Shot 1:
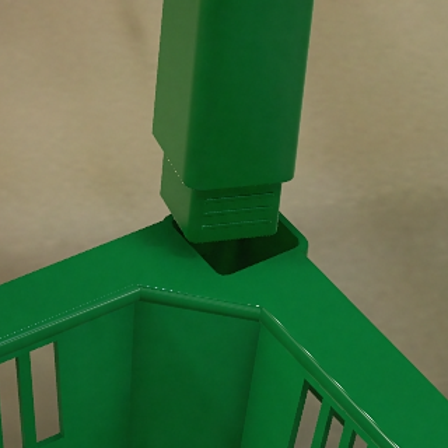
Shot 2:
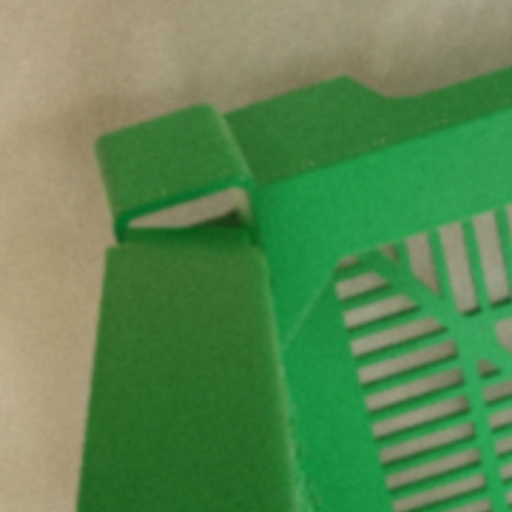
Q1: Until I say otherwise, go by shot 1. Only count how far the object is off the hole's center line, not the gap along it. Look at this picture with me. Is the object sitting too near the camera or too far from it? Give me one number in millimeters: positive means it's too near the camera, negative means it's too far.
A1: -1.1 mm
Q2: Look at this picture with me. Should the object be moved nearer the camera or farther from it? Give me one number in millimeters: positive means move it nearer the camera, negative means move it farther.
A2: +1.1 mm
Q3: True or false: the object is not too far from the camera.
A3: False
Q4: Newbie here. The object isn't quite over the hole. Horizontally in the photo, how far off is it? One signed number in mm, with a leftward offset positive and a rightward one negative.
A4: +2.9 mm
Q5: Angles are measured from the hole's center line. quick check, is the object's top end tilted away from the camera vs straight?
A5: yes
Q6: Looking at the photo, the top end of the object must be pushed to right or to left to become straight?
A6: left
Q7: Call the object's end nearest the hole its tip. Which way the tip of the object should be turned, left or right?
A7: It should be turned to the right.
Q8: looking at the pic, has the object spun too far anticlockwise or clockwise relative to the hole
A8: clockwise
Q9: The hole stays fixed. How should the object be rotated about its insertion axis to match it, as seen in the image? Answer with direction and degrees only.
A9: counterclockwise 15 degrees
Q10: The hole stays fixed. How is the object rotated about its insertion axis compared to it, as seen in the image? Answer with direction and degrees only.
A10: clockwise 15 degrees
